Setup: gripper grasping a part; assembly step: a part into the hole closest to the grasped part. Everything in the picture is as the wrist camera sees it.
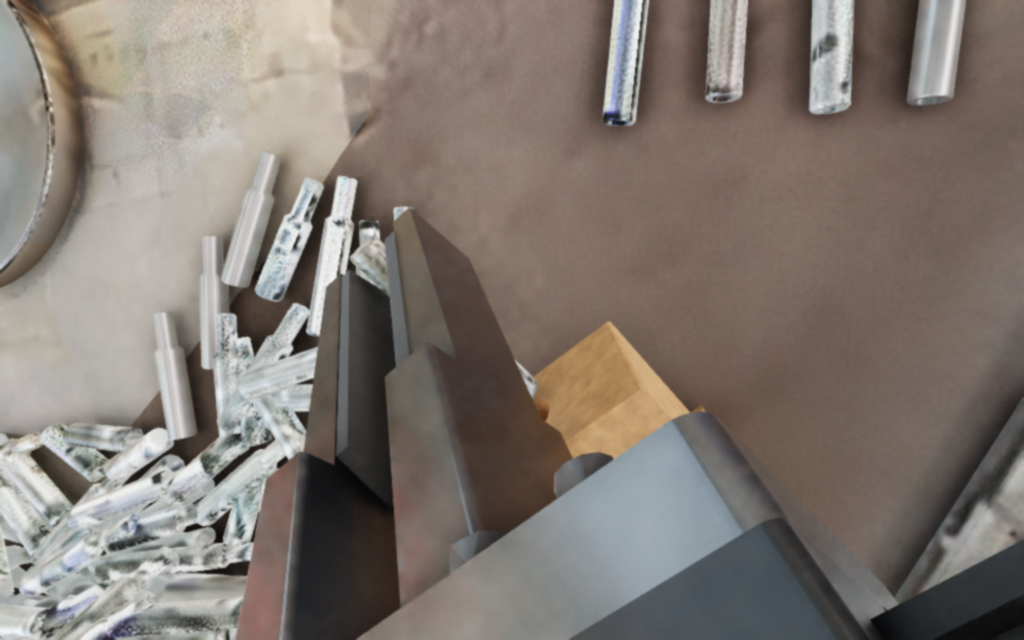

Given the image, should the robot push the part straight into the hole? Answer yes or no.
No. Swing the part's back end 6° toward the viewer, pivoting on its leading end. Shift the part 2.1 mm toward the bottom of the picture and 5.5 mm toward the viewer. Then push it straight in.
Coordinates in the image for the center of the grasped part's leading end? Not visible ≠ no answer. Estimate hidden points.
(521, 397)
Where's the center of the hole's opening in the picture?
(529, 419)
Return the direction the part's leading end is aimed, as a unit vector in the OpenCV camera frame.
[0.67, 0.67, 0.31]
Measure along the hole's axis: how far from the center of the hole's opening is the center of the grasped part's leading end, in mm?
1.2 mm
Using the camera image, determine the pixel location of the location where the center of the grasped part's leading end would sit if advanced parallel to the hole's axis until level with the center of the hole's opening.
(525, 401)
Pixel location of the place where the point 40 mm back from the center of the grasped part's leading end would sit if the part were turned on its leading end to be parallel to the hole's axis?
(371, 256)
